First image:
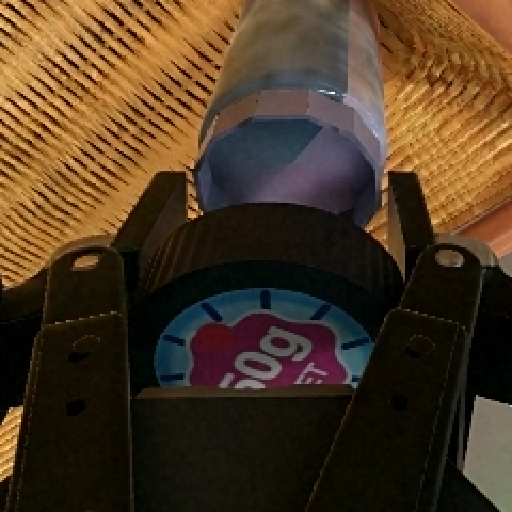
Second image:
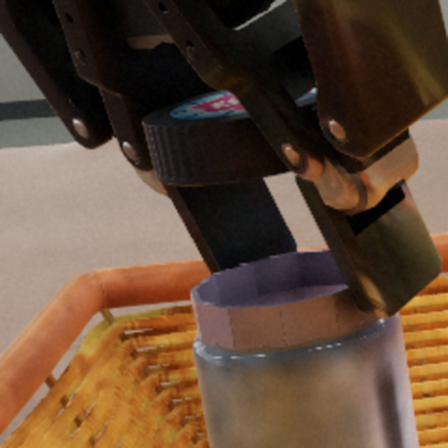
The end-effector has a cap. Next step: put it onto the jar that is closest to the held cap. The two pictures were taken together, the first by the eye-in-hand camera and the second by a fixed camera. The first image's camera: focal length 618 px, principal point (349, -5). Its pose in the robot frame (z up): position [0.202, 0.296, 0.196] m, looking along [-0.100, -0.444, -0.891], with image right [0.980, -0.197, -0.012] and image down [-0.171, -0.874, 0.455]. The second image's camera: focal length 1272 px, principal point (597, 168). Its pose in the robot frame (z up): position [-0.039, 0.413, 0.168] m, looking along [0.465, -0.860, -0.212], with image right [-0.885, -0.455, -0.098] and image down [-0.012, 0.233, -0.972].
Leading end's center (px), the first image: (274, 303)
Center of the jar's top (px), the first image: (288, 190)
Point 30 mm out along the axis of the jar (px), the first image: (272, 303)
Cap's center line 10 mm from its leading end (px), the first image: (268, 351)
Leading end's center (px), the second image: (271, 153)
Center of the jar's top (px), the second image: (289, 275)
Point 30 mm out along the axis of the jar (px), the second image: (269, 152)
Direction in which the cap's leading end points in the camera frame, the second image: [0.15, 0.96, 0.24]
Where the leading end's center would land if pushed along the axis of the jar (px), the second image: (290, 275)
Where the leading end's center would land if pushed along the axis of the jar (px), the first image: (289, 192)

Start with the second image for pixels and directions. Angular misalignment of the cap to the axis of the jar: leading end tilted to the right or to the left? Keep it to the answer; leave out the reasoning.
Right

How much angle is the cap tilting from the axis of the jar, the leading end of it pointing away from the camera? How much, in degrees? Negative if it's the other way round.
1
